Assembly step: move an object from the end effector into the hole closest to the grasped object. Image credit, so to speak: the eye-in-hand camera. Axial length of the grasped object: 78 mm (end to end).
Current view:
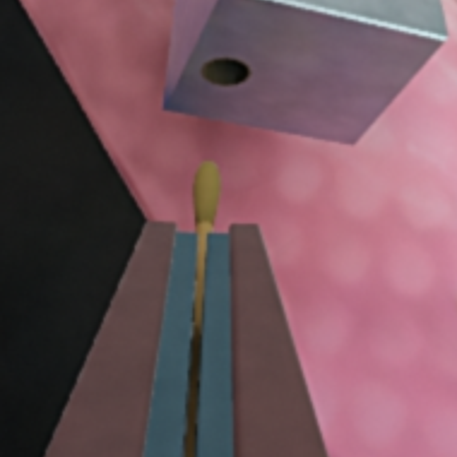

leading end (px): [208, 164]
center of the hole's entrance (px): [226, 72]
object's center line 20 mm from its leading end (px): [201, 262]
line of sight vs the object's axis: 47°
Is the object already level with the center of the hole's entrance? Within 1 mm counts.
no
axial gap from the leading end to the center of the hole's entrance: 16 mm
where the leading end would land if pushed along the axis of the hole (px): [213, 88]
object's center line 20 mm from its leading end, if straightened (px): [201, 281]
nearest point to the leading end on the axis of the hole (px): [222, 148]
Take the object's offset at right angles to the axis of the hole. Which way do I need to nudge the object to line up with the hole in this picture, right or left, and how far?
Right, 2 mm
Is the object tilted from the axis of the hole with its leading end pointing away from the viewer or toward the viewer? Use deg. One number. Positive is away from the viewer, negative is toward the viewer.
+16
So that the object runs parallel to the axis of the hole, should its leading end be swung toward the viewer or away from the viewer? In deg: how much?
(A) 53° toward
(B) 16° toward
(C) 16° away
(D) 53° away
B
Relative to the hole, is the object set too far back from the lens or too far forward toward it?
Too far back from the lens, 6 mm.
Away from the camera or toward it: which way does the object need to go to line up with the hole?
toward
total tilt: 16°
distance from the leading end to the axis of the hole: 6 mm
